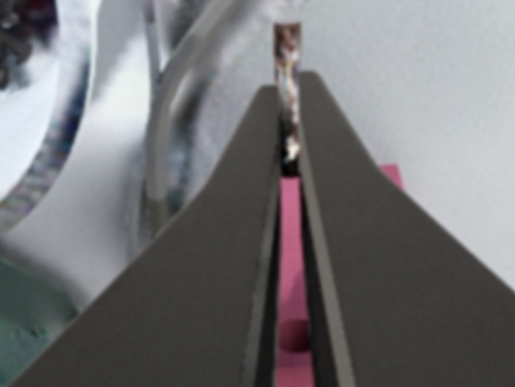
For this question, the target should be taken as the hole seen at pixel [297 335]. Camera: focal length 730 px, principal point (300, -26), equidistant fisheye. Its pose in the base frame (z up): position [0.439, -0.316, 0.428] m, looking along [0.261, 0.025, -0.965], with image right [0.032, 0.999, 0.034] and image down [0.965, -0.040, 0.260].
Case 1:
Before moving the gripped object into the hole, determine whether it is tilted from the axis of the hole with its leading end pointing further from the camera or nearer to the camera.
nearer

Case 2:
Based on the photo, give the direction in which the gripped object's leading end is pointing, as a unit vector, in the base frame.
[0.99, 0.00, 0.11]

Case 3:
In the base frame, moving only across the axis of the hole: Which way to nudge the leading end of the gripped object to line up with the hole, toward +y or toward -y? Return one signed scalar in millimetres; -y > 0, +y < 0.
0.0

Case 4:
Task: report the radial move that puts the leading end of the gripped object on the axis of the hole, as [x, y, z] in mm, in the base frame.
[0.0, 0.0, 8.0]
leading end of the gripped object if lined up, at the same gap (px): (291, 199)
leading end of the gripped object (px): (290, 173)
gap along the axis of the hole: 28.6 mm
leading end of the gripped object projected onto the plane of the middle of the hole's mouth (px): (296, 306)

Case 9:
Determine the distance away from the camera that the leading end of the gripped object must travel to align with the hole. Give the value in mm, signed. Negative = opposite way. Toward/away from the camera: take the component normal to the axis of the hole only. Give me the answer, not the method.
-8.0
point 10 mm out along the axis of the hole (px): (295, 292)
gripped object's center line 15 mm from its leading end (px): (286, 85)
